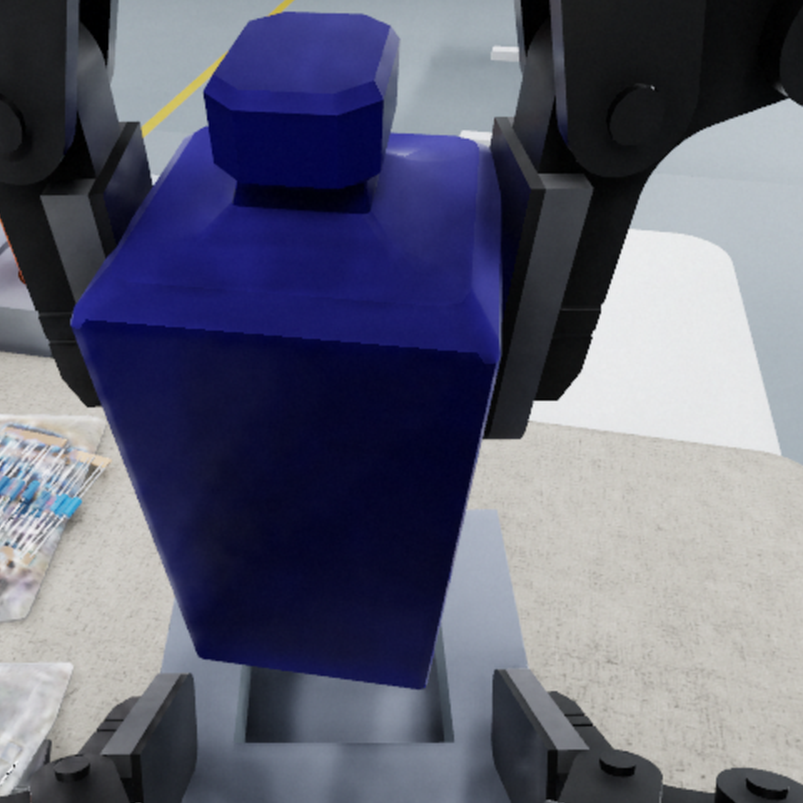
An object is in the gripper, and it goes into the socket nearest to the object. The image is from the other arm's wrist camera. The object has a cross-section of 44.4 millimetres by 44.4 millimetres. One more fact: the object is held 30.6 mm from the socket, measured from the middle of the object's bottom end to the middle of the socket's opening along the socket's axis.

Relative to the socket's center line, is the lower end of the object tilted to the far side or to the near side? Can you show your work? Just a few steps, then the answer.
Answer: If it were straight, the object would be seen about 36° from end-on
It's seen about 33° from end-on
Its top leans 36 - 33 = 3° to the near side, so its lower end points to the far side
=> far side

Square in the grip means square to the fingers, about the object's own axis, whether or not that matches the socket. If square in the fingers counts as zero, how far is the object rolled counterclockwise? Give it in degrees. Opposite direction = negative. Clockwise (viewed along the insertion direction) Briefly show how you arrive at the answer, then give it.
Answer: Across its lower end, its midline runs from x=224, y=565 to x=434, y=592
Square in the fingers, that would run from x=221, y=580 to x=433, y=576
So it's rolled about 10° clockwise
=> -10

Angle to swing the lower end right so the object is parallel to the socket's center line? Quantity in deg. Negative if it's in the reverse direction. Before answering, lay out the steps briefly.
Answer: Lower end at x=327, y=578
50 mm back along its center line: x=320, y=398
If it were straight, that would be at x=319, y=388
The difference has a component of 0.9 px right
At about 6.58 px/mm, that's 0.9 / 6.58 = 0.1 mm
Its top leans asin(0.1 / 50) = 0° that way
=> 0

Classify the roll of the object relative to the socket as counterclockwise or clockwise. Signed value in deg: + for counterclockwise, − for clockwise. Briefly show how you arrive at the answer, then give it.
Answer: Across its lower end, its midline runs from x=224, y=565 to x=434, y=592
Matched to the socket, that would run from x=222, y=579 to x=433, y=578
So it's rolled about 9° clockwise
=> -9

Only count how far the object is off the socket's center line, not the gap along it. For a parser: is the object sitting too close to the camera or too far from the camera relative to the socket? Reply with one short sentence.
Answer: It is too close to the camera.

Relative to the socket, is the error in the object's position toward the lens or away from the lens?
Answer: Toward the lens

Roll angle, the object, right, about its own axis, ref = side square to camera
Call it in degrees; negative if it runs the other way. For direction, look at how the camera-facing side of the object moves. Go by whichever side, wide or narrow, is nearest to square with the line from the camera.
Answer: -11
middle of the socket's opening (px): x=343, y=645
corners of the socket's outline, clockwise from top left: x=251, y=565, x=435, y=564, x=455, y=744, x=232, y=743
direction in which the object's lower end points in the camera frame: [0.02, 0.61, 0.79]
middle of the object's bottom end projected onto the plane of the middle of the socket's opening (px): x=330, y=652
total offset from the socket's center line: 3.5 mm
